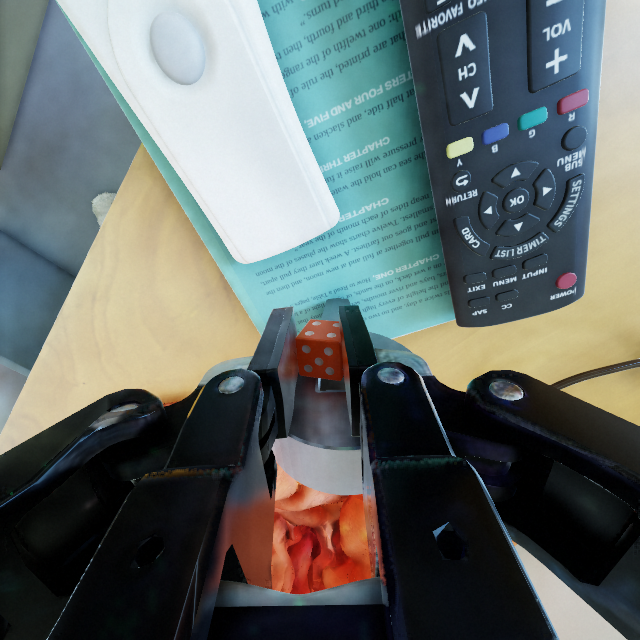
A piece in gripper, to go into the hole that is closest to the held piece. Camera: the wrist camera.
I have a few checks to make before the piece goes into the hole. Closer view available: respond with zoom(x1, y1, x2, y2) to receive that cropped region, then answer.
zoom(250, 270, 400, 420)
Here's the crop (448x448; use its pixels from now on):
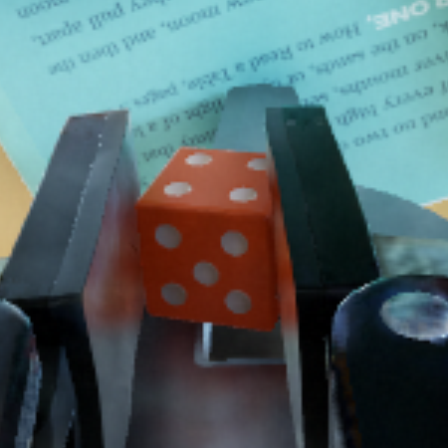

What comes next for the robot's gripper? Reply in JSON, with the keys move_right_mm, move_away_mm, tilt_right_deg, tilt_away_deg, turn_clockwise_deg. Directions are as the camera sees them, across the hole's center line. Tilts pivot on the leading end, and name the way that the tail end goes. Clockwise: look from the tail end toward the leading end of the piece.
{"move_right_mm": 5.4, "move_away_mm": -2.6, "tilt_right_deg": 1, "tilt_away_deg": -5, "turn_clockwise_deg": -16}

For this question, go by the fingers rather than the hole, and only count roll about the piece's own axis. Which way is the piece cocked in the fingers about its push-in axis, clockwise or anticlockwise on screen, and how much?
clockwise, 18°

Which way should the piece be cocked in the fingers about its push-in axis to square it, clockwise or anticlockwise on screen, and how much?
anticlockwise, 18°

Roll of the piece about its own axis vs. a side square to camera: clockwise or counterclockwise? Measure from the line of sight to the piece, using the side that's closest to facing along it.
Clockwise

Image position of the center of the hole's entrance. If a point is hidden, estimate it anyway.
(274, 308)

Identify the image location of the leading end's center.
(227, 288)

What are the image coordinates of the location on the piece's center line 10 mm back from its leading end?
(221, 214)

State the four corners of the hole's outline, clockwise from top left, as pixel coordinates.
(206, 266), (337, 263), (353, 357), (202, 360)

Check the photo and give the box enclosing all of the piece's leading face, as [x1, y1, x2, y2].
[145, 249, 302, 335]

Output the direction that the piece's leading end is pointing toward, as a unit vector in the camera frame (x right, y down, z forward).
[0.07, 0.90, 0.42]

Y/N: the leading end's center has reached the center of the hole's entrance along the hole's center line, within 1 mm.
Yes

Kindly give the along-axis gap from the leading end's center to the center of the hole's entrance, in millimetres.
1

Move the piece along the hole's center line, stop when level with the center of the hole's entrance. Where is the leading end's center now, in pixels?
(227, 295)
